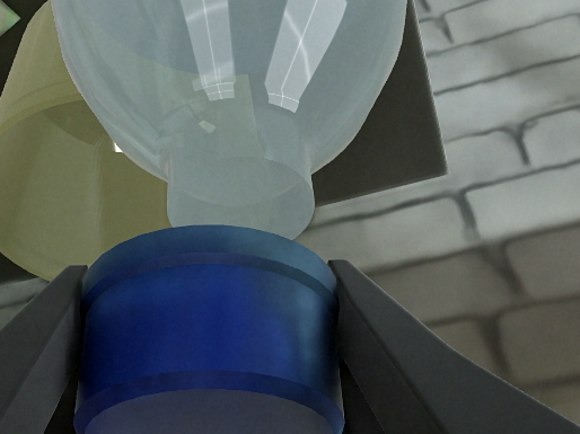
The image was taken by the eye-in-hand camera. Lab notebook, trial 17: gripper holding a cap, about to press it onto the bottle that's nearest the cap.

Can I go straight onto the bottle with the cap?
Not yet. Tilt the cap's rear end 5 deg towards the camera, pivoting on its leading end. Move the cap 5 mm right and 13 mm away from the camera. Then guide it straight on.

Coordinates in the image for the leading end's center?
[210, 298]

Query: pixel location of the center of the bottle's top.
[240, 209]

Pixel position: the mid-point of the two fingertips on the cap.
[208, 295]

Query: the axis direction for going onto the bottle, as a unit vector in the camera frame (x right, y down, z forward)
[-0.03, -0.70, 0.71]

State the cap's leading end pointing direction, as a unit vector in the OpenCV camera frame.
[-0.01, -0.77, 0.64]

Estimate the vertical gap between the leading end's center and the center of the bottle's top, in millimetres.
28 mm

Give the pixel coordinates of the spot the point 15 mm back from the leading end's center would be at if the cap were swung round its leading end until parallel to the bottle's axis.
[211, 397]

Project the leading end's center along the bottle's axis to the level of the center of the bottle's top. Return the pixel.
[208, 158]
